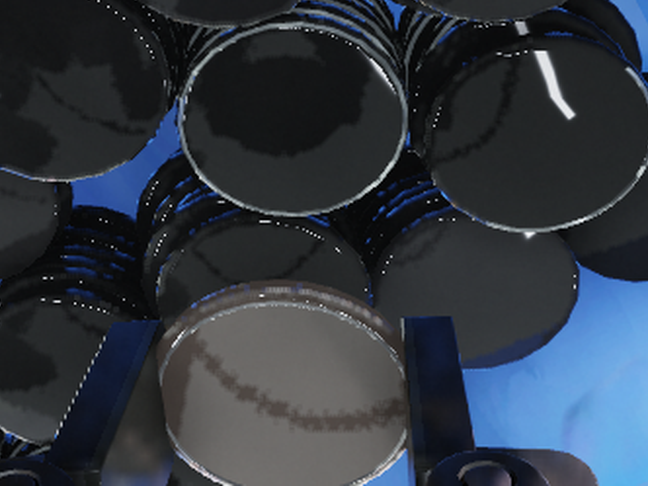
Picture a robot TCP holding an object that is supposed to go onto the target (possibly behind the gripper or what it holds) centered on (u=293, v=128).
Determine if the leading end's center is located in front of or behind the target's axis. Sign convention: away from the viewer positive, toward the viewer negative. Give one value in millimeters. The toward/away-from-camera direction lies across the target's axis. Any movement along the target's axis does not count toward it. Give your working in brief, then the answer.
Leading end at (285, 385), target at (293, 128)
Gap along the axis ≈ 36.2 mm
Pushed straight on, it lands at (283, 219)
Its miss has a component of 90.5 px away from the viewer
Scale that way ≈ 5.18 px/mm
Offset = 90.5 / 5.18 = 17.5 mm
=> +17.5

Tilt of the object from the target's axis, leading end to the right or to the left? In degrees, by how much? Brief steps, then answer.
Leading end at (285, 385)
10 mm back along its center line: (280, 442)
If it were straight, that would be at (286, 444)
The difference has a component of 5.8 px to the left
At about 7.85 px/mm, that's 5.8 / 7.85 = 0.7 mm
Its back end leans asin(0.7 / 10) = 4° that way, so its leading end points to the right
=> 4° right

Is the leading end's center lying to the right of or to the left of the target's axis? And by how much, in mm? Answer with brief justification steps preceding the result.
Leading end at (285, 385), target at (293, 128)
Gap along the axis ≈ 36.2 mm
Pushed straight on, it lands at (283, 219)
Its miss has a component of 11.2 px to the left
Scale that way ≈ 6.31 px/mm
Offset = 11.2 / 6.31 = 1.8 mm
=> 1.8 mm left
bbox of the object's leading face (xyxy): [151, 278, 420, 483]
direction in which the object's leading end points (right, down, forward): [0.07, -0.44, 0.89]
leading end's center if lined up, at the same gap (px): (297, 284)
